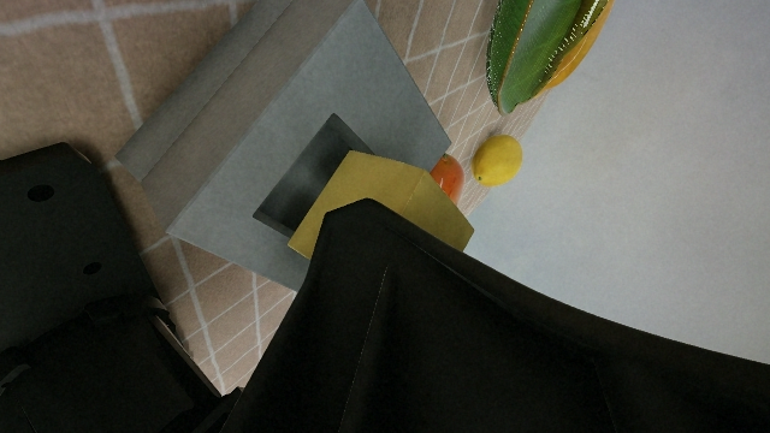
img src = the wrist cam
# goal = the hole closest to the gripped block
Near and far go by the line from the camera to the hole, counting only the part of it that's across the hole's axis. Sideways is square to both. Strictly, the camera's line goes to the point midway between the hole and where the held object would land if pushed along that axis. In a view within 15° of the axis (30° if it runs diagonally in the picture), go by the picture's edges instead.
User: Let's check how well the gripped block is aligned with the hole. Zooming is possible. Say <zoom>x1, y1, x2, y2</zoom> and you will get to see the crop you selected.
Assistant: <zoom>90, 10, 450, 370</zoom>
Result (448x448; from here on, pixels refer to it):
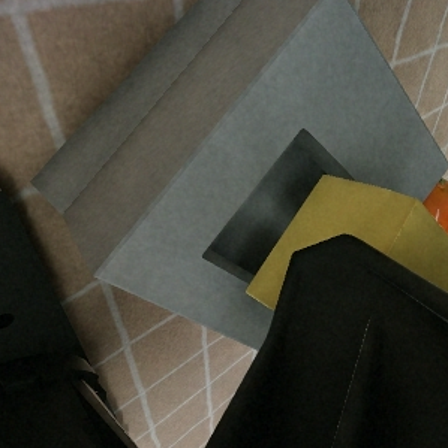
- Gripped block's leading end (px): (325, 262)
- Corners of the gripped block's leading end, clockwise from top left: (322, 170), (389, 239), (328, 340), (243, 290)
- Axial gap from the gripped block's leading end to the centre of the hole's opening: 5.2 mm
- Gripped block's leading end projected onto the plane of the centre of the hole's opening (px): (315, 254)
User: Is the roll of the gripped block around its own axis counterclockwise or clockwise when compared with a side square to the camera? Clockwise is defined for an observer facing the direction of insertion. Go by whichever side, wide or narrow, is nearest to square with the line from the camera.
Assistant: Clockwise
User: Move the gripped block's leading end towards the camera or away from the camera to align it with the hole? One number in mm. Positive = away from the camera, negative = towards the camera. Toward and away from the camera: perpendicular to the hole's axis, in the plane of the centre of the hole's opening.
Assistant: -8.0
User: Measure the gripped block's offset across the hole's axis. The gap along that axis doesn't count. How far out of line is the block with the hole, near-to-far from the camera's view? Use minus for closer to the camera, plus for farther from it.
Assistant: +8.0 mm
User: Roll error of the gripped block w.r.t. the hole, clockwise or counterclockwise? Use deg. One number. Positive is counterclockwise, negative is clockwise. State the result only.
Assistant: 0
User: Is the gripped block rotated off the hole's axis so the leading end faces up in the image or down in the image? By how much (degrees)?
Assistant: Down, 8°
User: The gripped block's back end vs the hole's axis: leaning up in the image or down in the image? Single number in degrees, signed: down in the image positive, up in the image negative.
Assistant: -8
